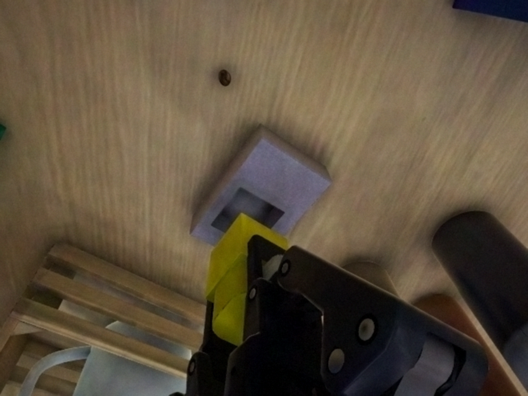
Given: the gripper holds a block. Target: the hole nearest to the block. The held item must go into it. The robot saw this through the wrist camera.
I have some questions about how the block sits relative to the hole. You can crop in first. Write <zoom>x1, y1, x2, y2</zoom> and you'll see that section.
<zoom>180, 160, 320, 300</zoom>
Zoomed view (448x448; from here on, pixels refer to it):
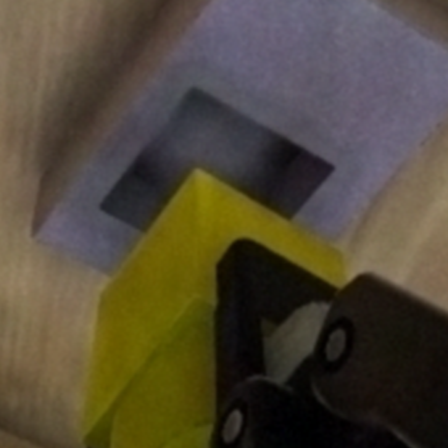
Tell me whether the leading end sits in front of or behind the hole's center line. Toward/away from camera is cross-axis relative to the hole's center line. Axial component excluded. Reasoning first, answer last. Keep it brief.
Leading end at (220, 276), hole at (216, 187)
Gap along the axis ≈ 21.8 mm
Pushed straight in, it lands at (217, 202)
Its miss has a component of 14.5 px away from the viewer
Scale that way ≈ 4.28 px/mm
Offset = 14.5 / 4.28 = 3.4 mm
Answer: Behind
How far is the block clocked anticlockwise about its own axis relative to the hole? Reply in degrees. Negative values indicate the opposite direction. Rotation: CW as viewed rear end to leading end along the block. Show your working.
Across its leading end, its midline runs from (145, 234) to (292, 316)
Matched to the hole, that would run from (145, 234) to (292, 316)
So it's rolled about 0°
Answer: 0
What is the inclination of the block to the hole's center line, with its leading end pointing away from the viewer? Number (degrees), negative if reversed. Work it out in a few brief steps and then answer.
If it were straight, the block would be seen about 40° from end-on
It's seen about 33° from end-on
Its rear end leans 40 - 33 = 7° toward the viewer, so its leading end points away from the viewer
Answer: 7
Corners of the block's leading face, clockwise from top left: (196, 166), (344, 253), (243, 375), (97, 298)
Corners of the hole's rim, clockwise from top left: (192, 84), (336, 167), (237, 280), (96, 208)
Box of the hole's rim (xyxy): [96, 84, 336, 280]
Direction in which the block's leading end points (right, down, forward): [-0.06, -0.43, 0.90]
